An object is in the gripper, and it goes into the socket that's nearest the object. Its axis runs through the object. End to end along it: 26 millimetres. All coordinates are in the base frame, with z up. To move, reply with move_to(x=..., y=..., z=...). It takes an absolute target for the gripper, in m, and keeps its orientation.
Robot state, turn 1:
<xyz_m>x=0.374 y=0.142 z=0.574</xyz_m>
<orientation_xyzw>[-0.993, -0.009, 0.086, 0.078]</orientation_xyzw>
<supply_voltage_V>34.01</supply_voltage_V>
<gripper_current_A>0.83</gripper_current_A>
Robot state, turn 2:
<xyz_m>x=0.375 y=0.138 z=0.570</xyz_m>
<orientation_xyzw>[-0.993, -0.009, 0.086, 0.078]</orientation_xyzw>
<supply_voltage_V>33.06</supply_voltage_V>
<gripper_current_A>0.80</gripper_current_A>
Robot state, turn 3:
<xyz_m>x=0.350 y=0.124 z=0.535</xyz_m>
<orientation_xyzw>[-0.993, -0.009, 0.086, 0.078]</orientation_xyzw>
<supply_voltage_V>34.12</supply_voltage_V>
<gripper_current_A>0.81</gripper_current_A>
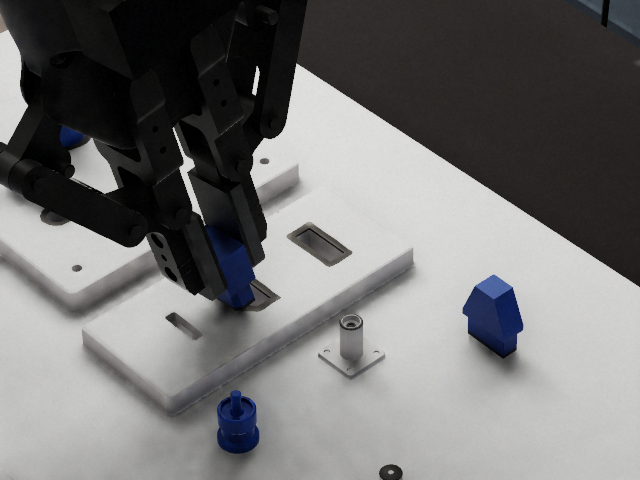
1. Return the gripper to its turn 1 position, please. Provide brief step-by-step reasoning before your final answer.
Now at x=0.350 y=0.124 z=0.535
Move by x=0.024 y=0.018 z=0.039
x: 0.350 + 0.024 = 0.374
y: 0.124 + 0.018 = 0.142
z: 0.535 + 0.039 = 0.574
=> move_to(x=0.374, y=0.142, z=0.574)
